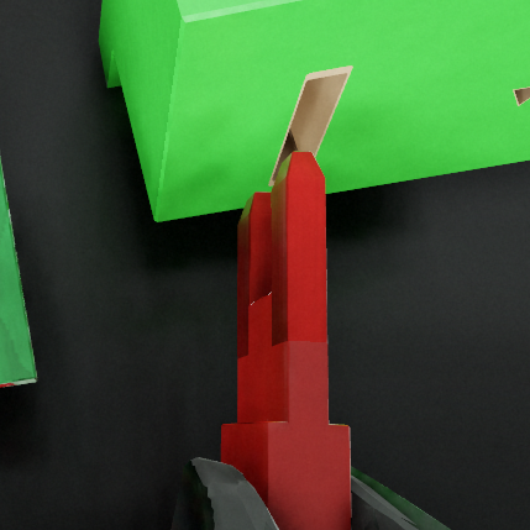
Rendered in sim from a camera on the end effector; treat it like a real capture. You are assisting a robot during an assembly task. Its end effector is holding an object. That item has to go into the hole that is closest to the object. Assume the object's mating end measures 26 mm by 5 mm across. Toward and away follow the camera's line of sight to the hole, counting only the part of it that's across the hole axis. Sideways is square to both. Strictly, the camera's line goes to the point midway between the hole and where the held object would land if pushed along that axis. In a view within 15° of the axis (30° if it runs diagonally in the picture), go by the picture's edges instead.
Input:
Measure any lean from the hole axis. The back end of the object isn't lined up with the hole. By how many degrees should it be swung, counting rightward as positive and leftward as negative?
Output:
+16°
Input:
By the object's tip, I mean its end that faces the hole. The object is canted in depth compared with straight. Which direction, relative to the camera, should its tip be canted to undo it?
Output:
Away from the camera
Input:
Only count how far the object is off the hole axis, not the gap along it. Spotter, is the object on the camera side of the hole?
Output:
Yes
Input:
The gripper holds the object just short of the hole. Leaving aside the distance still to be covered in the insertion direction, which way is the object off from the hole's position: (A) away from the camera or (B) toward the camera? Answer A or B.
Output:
B
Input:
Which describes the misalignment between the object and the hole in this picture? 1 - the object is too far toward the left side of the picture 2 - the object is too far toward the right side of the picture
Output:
1
